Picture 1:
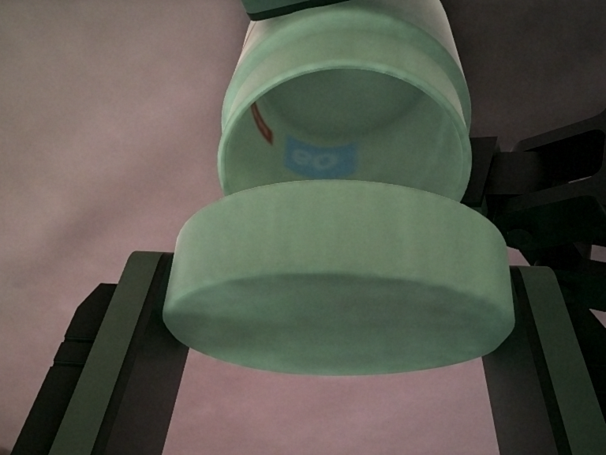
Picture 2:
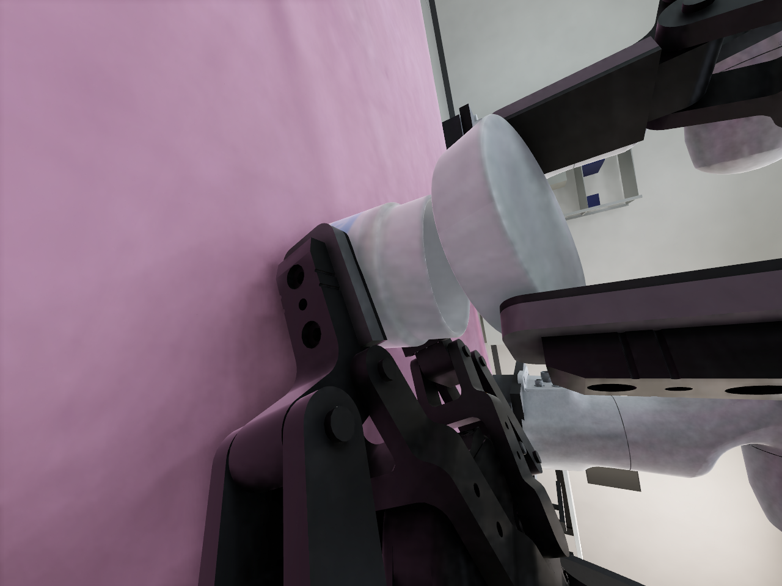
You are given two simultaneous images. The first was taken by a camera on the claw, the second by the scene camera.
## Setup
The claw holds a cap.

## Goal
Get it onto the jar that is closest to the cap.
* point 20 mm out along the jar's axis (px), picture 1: (340, 259)
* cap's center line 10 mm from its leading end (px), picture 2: (529, 225)
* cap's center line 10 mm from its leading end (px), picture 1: (337, 318)
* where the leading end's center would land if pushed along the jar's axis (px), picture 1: (340, 205)
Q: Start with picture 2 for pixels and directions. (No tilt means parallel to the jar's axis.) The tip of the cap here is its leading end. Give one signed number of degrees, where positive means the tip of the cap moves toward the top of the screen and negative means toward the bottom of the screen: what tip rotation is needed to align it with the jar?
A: 11
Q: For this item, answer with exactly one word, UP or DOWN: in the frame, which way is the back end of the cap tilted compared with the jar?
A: UP
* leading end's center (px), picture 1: (338, 262)
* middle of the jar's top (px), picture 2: (450, 265)
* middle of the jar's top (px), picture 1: (342, 179)
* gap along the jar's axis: 14.6 mm
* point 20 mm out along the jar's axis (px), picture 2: (518, 252)
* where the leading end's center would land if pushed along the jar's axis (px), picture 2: (443, 253)
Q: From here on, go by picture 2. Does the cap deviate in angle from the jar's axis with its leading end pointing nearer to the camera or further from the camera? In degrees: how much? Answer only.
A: further, 15°
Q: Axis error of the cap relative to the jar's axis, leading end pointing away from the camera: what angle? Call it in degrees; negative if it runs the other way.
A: 15
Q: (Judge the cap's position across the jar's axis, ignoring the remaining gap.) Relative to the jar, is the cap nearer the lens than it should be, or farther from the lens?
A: Nearer
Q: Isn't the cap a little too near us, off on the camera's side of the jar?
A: Yes
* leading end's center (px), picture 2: (493, 242)
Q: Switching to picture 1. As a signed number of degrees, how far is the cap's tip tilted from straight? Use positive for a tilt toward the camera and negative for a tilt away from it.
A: +19°
